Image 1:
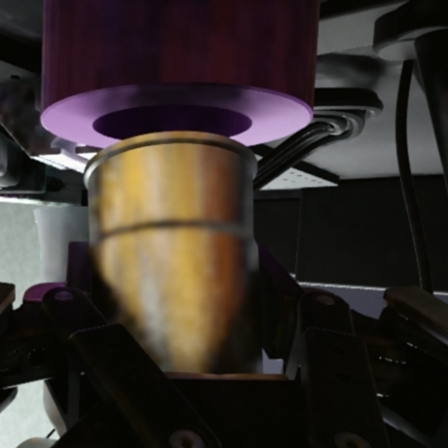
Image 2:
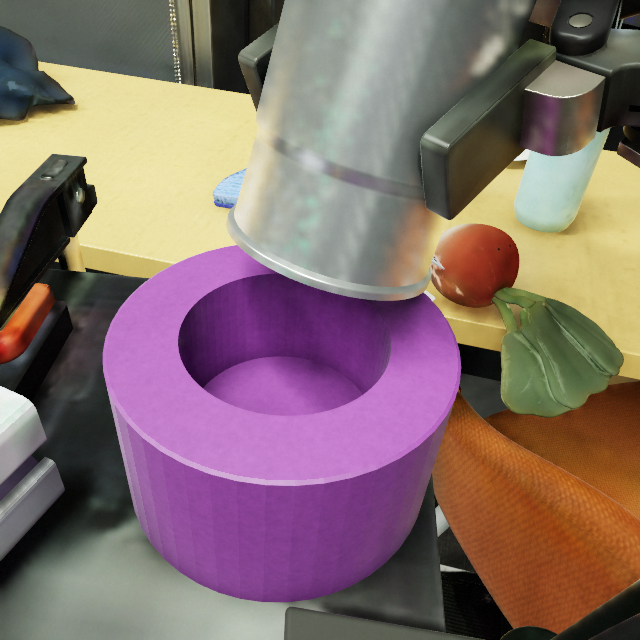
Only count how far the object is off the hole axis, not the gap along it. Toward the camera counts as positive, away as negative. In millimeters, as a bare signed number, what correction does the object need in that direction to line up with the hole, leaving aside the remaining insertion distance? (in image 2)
15.0
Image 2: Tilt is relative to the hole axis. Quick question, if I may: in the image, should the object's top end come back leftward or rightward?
It should come back 12° leftward.
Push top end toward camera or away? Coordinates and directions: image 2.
toward
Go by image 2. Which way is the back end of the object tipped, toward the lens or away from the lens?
Away from the lens
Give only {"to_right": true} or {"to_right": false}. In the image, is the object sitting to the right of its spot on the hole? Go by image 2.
{"to_right": true}
